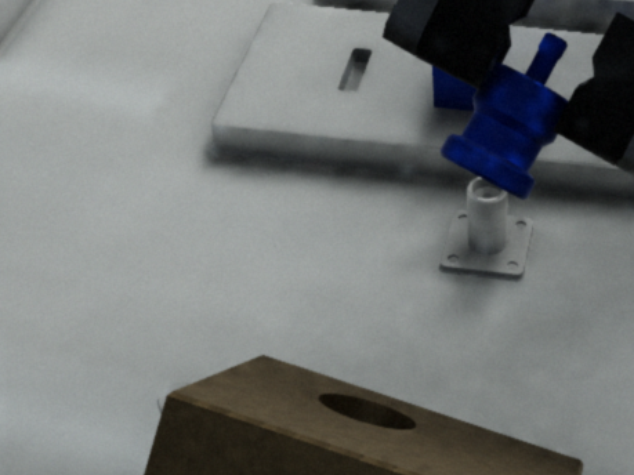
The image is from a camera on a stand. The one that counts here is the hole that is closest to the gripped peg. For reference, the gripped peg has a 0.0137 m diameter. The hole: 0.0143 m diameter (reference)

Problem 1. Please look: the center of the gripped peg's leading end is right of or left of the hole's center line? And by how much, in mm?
right, 5.6 mm
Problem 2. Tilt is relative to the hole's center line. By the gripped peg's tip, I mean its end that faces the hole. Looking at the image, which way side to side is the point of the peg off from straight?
Left
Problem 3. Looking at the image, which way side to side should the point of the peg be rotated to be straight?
Right
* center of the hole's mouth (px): (367, 411)
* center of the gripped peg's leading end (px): (482, 178)
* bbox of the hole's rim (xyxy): [318, 393, 416, 429]
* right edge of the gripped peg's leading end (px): (525, 201)
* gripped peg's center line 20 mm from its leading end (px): (551, 48)
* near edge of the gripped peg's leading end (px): (482, 178)
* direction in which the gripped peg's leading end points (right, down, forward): [-0.48, 0.87, 0.08]
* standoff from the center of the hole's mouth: 36.0 mm
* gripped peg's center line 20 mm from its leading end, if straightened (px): (526, 36)
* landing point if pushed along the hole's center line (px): (405, 423)
